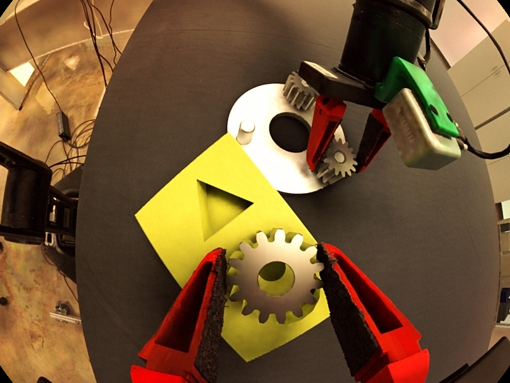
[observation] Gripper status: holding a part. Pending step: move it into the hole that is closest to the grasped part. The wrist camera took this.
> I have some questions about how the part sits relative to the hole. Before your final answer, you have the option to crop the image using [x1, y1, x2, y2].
[140, 133, 390, 383]
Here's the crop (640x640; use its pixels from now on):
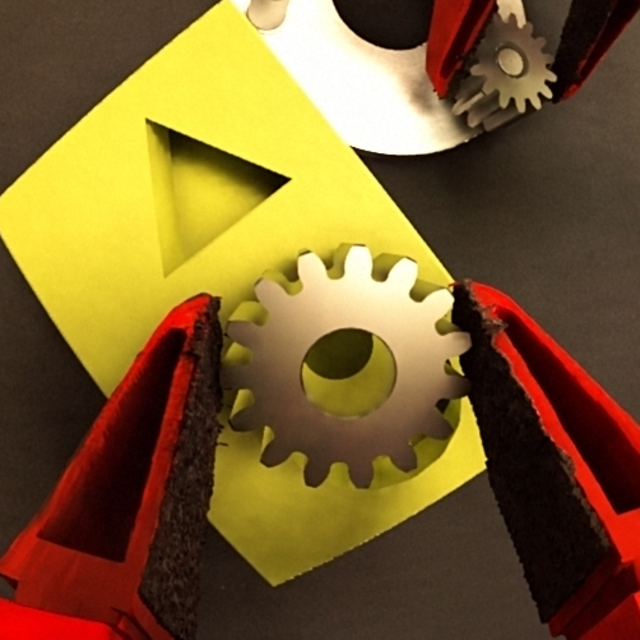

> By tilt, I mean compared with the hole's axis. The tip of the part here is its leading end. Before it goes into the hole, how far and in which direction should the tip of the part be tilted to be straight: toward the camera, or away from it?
5° toward the camera

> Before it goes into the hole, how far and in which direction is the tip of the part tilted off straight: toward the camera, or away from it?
5° away from the camera

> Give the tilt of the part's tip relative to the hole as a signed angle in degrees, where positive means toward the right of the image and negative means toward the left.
-7°

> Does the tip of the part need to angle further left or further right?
Further right

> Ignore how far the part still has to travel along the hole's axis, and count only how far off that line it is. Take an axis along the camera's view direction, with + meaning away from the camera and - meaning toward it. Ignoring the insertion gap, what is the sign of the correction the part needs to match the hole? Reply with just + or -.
+

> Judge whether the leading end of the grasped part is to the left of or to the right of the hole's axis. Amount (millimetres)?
Left, 7 mm
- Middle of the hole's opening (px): (366, 409)
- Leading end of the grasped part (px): (336, 344)
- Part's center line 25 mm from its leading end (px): (349, 374)
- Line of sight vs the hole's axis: 23 degrees
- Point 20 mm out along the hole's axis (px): (366, 448)
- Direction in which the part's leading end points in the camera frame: [0.00, 0.16, 0.99]
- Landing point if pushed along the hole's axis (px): (338, 335)
